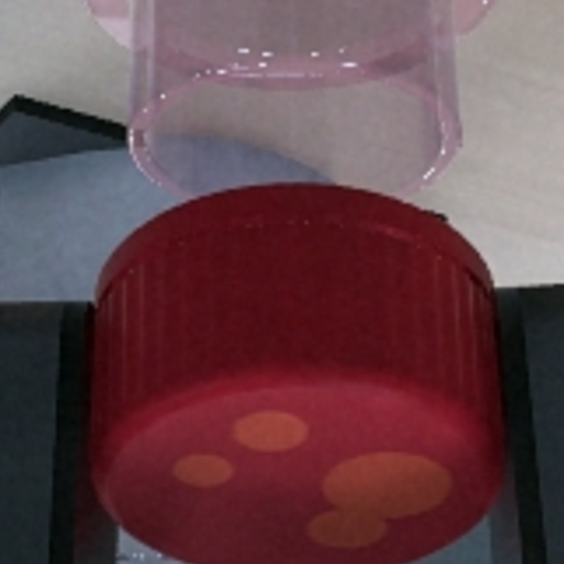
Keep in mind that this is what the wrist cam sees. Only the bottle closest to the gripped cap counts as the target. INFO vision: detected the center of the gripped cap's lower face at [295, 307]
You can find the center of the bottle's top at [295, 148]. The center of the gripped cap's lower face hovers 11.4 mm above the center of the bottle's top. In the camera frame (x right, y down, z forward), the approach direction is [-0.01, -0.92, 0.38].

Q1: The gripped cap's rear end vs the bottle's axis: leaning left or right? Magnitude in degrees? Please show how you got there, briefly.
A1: Leading end at [295, 307]
10 mm back along its center line: [296, 422]
If it were straight, that would be at [296, 436]
The difference has a component of 0.4 px left
At about 14.1 px/mm, that's 0.4 / 14.1 = 0.0 mm
Its rear end leans asin(0.0 / 10) = 0° that way
So: 0°
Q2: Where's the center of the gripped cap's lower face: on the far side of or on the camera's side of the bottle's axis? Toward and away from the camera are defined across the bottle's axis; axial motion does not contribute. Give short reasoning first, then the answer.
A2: Leading end at [295, 307], bottle at [295, 148]
Gap along the axis ≈ 11.4 mm
Pushed straight on, it lands at [294, 169]
Its miss has a component of 20.2 px away from the camera
Scale that way ≈ 6.14 px/mm
Offset = 20.2 / 6.14 = 3.3 mm
So: far side
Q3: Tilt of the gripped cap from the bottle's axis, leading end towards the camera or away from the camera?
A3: away
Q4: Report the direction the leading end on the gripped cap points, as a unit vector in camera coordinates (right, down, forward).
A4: [-0.01, -0.82, 0.57]
